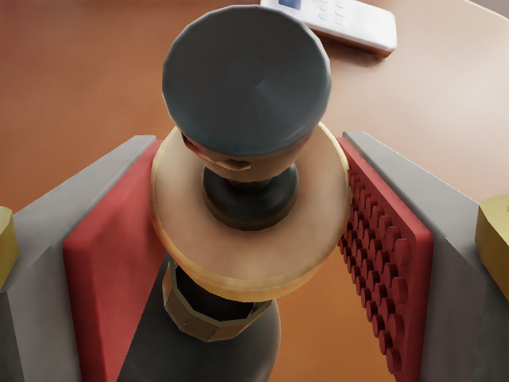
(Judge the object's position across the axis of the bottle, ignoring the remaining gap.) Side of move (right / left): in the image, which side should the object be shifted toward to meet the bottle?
Right
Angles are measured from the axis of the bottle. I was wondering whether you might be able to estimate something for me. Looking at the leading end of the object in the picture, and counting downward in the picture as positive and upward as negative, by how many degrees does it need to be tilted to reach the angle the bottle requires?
+11.1°
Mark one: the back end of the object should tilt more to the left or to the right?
right
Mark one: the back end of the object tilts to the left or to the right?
left
